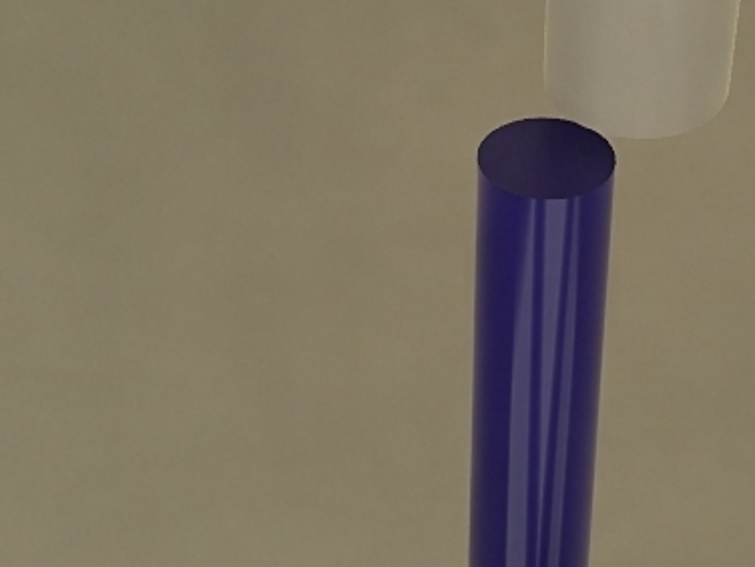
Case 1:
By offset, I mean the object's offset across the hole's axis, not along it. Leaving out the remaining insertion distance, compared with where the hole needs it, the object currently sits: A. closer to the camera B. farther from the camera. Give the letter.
A

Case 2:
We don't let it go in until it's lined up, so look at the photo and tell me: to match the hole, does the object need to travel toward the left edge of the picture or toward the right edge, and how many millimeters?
Toward the right edge, 3.7 mm

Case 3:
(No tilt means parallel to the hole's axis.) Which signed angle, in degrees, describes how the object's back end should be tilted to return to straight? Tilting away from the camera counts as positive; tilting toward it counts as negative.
+4°

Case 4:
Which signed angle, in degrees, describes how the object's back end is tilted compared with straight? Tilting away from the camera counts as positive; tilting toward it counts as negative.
-4°

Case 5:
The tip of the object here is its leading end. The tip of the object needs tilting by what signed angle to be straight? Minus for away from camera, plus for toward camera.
+4°
